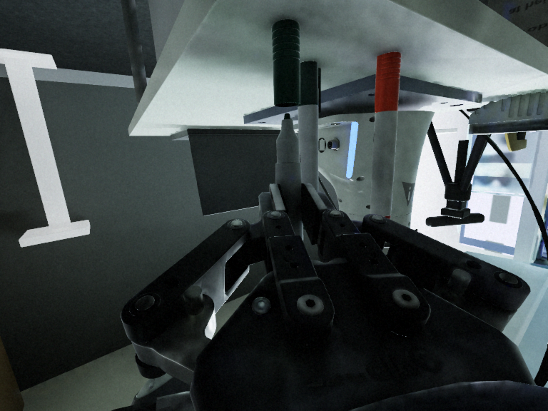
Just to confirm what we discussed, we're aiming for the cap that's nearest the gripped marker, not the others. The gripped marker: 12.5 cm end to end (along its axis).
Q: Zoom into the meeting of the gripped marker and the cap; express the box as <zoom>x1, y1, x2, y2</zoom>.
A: <zoom>240, 80, 340, 180</zoom>
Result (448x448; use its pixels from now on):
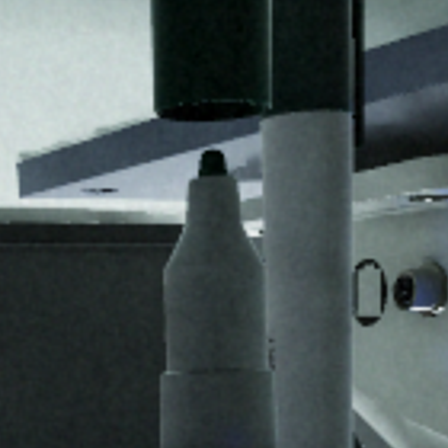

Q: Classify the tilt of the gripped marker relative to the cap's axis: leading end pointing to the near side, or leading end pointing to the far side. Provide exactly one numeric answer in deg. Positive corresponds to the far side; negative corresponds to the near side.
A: +4

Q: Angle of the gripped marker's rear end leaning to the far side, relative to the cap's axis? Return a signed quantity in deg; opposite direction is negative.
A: -4

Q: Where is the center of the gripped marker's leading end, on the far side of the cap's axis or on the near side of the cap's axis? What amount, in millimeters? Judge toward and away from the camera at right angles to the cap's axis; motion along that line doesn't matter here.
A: Hard to tell from this view: somewhere between 7.0 mm to the near side and 5.0 mm to the far side. I'd look again from closer, or from another side.

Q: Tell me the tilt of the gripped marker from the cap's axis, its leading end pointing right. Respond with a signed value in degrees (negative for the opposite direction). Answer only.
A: +1
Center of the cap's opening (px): (212, 110)
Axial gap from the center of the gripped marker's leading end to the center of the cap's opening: 4.9 mm
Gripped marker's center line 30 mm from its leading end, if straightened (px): (220, 370)
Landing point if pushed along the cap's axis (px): (210, 111)
